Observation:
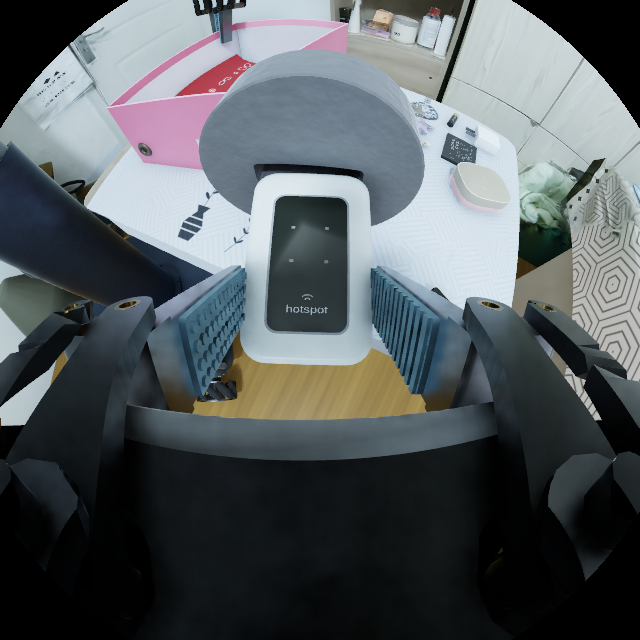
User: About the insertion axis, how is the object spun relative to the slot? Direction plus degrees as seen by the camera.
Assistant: CW 3°

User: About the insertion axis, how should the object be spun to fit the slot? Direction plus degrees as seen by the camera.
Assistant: CCW 3°

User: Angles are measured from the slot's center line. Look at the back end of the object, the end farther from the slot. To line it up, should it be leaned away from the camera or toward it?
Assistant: Toward it

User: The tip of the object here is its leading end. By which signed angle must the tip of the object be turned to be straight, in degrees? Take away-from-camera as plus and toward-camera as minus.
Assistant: +5°

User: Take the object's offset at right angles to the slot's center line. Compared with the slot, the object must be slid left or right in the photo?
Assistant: Left

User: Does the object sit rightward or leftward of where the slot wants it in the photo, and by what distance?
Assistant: Rightward, 3 mm

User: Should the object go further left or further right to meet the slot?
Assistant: left

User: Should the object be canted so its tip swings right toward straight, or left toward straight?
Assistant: Right
